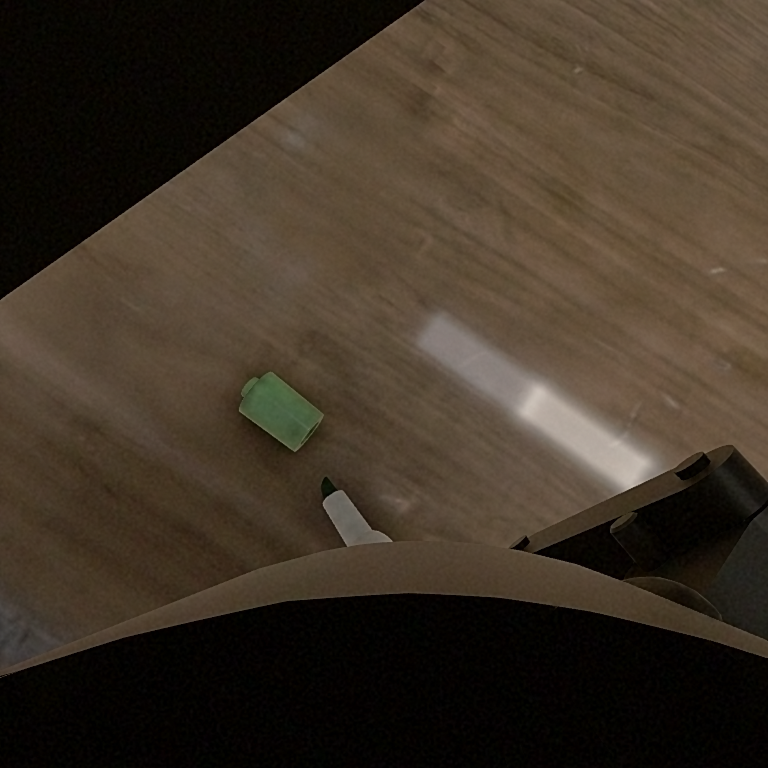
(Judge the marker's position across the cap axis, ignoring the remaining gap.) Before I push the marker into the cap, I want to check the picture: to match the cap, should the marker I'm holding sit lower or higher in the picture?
higher

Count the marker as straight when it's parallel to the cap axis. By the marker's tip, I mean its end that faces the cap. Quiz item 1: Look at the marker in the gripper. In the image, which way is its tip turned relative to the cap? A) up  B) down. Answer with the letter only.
A

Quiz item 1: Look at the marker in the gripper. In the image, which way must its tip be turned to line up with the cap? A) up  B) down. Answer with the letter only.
B

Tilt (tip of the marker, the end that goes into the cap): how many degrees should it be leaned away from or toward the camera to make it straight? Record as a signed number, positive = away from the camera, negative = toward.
-17°

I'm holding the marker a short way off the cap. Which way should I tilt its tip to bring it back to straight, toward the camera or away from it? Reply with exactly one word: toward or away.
toward

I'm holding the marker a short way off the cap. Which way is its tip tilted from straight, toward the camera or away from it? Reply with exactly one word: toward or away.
away
